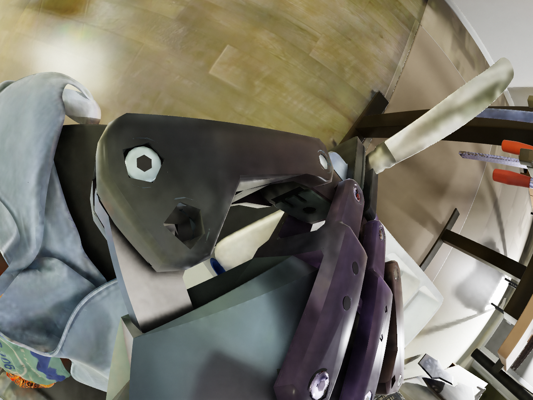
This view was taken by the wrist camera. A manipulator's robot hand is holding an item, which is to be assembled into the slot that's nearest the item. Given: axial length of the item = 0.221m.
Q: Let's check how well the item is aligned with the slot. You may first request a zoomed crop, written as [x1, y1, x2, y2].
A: [150, 180, 270, 300]
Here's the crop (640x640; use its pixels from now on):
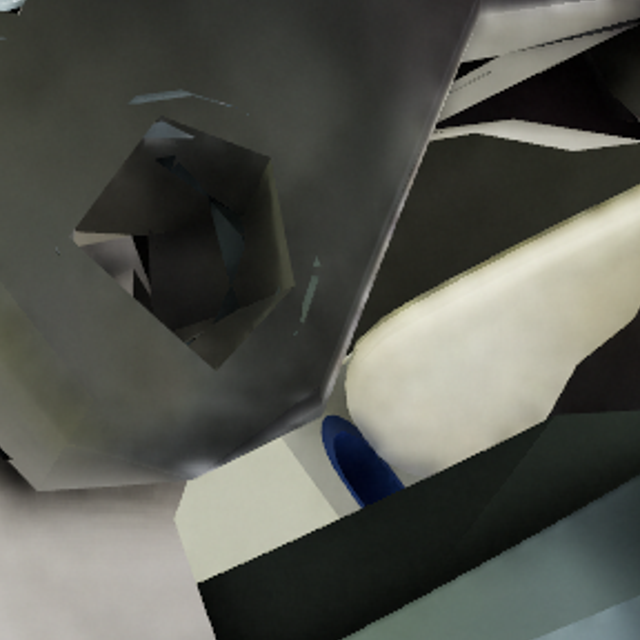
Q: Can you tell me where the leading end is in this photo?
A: (365, 434)
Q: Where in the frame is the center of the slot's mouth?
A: (390, 507)
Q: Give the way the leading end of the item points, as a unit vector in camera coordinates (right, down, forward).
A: [-0.77, 0.52, 0.37]
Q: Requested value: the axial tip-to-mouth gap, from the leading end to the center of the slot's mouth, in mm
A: 2.5 mm
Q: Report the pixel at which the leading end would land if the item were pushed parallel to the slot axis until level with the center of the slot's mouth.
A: (353, 440)
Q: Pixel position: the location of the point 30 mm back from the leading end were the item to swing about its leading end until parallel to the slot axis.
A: (534, 336)
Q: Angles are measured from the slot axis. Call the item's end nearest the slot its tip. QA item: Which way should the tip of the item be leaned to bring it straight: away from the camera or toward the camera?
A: The tip should be leaned 7° away from the camera.
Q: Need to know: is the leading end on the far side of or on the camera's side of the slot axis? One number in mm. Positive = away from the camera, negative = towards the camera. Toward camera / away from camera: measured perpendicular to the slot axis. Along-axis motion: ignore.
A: -0.1
